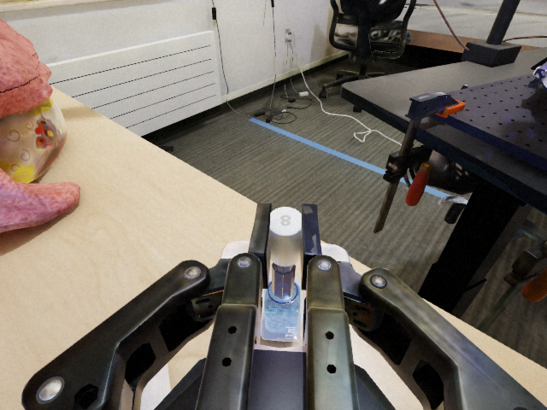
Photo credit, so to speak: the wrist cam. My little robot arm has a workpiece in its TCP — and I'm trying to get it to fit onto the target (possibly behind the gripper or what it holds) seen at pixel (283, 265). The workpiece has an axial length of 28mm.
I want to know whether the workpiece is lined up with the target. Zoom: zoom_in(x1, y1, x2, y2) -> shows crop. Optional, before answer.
zoom_in(230, 170, 340, 280)
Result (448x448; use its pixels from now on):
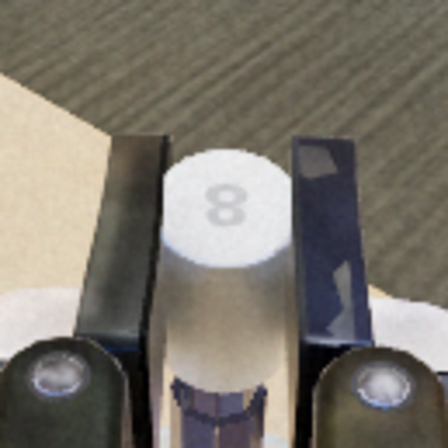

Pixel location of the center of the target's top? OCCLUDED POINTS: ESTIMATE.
(218, 387)

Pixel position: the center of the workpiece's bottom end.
(223, 332)

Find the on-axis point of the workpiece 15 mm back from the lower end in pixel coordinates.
(225, 267)

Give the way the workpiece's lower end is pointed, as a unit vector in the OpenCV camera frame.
[0.02, 0.64, 0.77]

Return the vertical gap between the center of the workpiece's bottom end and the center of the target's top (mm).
15.3 mm

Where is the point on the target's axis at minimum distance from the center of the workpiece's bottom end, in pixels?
(221, 313)

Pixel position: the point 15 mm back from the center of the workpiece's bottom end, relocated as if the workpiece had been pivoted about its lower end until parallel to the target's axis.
(227, 251)

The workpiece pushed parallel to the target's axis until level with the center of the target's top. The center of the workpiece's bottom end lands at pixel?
(220, 406)

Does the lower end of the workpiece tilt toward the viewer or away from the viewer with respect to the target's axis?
away

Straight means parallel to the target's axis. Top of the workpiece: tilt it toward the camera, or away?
Away

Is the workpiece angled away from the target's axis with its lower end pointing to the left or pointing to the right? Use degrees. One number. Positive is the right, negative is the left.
1

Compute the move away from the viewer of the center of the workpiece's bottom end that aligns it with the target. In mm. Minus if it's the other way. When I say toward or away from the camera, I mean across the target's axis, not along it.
3.2

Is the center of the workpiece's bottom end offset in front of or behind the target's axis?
in front
